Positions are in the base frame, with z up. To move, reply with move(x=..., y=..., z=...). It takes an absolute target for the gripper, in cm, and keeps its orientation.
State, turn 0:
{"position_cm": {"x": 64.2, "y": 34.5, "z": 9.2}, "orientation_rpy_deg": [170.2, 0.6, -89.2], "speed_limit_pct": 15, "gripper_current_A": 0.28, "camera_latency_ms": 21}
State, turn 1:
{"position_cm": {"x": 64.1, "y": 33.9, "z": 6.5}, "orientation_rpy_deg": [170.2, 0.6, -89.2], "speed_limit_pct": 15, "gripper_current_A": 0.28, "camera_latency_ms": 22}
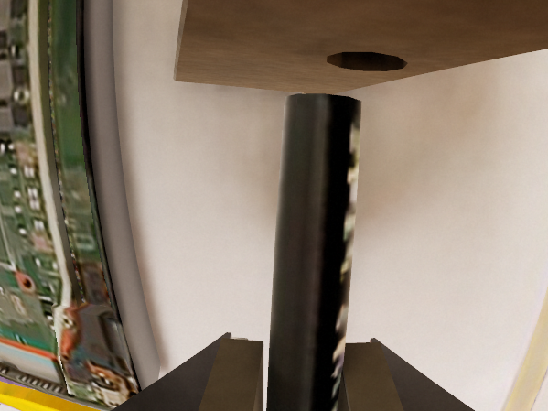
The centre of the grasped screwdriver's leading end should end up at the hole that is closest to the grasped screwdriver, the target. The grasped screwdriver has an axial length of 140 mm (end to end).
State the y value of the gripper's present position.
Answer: 33.9 cm
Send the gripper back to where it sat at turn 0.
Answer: move(x=64.2, y=34.5, z=9.2)
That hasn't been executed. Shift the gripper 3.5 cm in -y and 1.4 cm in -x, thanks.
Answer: move(x=62.7, y=30.4, z=6.5)
